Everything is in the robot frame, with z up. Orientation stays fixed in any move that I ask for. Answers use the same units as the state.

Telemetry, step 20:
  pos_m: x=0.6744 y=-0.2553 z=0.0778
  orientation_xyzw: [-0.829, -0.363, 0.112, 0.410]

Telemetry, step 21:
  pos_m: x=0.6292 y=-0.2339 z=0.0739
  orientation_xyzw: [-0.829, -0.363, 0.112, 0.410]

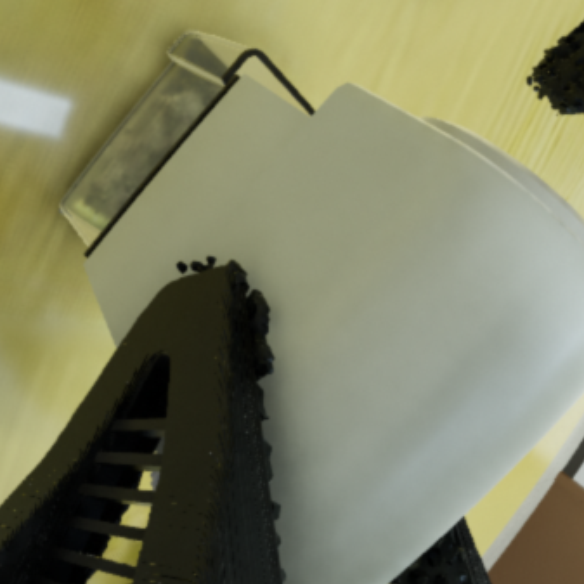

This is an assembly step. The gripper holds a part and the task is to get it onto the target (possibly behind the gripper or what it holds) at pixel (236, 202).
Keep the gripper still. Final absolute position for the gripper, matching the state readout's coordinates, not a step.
x=0.6292 y=-0.2339 z=0.0739
